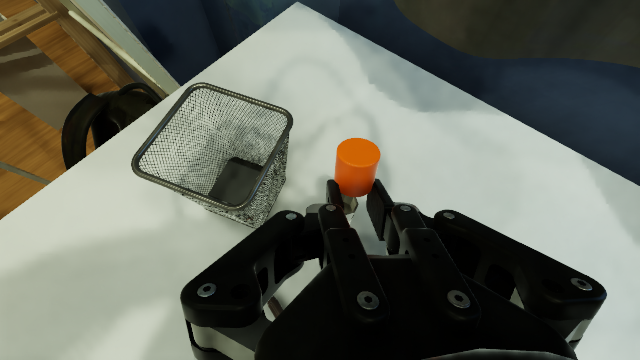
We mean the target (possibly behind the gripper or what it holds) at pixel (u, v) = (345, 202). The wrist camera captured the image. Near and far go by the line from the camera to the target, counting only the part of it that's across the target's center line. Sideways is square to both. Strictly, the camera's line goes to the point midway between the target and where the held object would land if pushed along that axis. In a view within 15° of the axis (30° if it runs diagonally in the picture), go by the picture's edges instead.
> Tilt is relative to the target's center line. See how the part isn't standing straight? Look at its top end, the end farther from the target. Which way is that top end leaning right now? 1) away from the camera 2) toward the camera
1
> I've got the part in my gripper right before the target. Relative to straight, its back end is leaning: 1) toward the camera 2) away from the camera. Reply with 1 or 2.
2
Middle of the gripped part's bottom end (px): (353, 182)
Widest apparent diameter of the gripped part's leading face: 39 px
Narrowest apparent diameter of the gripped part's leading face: 29 px
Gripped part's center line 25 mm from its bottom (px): (358, 152)
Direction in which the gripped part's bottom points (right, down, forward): [-0.02, 0.68, 0.74]
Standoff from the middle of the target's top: 38 mm
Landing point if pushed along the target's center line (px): (346, 203)
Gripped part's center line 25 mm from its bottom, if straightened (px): (359, 164)
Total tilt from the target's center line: 19°
